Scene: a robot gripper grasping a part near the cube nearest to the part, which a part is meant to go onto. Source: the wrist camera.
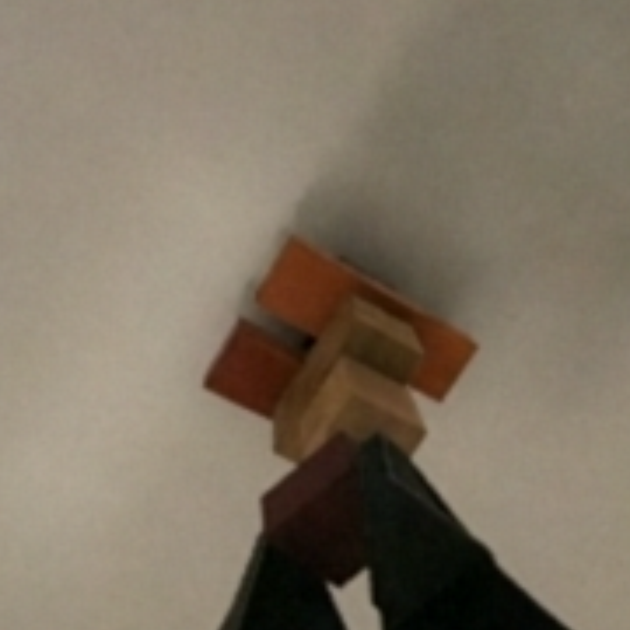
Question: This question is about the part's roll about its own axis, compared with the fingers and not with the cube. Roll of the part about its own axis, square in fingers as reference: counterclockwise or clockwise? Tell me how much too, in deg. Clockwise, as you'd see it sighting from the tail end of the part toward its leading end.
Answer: clockwise, 2 degrees
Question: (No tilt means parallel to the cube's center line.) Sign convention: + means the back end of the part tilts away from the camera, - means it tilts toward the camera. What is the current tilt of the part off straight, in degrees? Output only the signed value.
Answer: +8
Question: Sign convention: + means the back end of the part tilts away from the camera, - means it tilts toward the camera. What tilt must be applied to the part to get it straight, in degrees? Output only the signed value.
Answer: -8
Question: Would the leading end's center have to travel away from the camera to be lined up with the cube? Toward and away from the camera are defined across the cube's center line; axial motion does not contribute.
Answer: yes
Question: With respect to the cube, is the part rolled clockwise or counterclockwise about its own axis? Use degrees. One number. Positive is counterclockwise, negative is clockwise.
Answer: -16
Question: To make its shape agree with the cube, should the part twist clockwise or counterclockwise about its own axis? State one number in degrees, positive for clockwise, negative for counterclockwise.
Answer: -16
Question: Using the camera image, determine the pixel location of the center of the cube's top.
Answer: [366, 450]
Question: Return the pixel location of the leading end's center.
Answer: [336, 490]
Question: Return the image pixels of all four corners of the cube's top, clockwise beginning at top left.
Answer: [351, 392], [430, 432], [380, 505], [301, 468]
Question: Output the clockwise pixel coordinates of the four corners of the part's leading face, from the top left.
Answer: [258, 496], [341, 427], [410, 485], [331, 548]
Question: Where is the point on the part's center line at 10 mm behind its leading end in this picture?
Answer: [342, 518]
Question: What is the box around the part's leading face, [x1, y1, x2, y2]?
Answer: [258, 427, 410, 548]
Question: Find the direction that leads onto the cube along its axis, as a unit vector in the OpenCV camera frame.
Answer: [-0.12, -0.27, 0.96]
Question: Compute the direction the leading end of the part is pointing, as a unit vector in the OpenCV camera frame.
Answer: [-0.18, -0.39, 0.90]
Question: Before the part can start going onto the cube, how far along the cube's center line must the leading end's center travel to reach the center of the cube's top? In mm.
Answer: 27.7 mm
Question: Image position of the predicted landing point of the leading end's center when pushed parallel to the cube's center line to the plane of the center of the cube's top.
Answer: [327, 436]
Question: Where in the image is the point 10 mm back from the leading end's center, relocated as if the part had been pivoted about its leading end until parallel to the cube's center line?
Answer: [339, 514]
